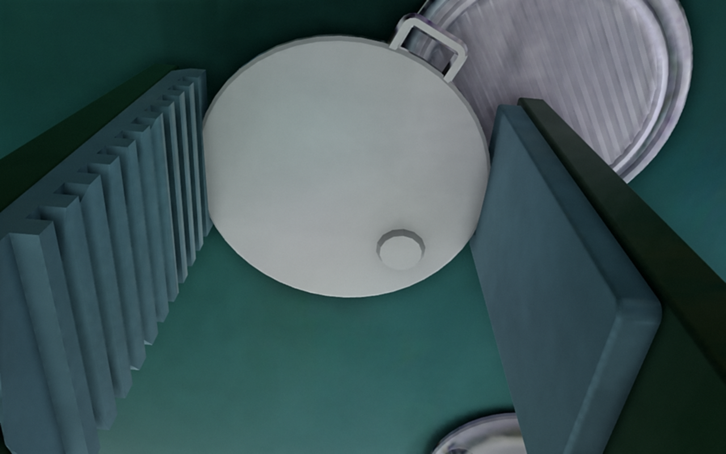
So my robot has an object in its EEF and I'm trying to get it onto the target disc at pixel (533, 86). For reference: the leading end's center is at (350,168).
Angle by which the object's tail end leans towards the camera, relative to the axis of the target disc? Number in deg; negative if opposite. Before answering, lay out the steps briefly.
If it were straight, the object would be seen about 28° from end-on
It's seen about 28° from end-on
Its tail end leans 28 - 28 = 0°
So: 0
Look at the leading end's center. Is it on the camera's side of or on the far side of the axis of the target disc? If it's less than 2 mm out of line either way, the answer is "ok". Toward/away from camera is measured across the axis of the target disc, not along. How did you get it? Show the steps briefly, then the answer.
Leading end at (350,168), target disc at (533,86)
Gap along the axis ≈ 5.7 mm
Pushed straight on, it lands at (352,151)
Its miss has a component of 25.4 px away from the camera
Scale that way ≈ 6.33 px/mm
Offset = 25.4 / 6.33 = 4.0 mm
So: far side
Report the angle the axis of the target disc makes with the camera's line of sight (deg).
24°
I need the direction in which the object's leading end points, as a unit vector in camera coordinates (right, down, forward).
[0.05, -0.55, 0.83]
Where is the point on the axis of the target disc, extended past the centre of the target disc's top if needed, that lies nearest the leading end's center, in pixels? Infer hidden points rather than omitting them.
(542,101)
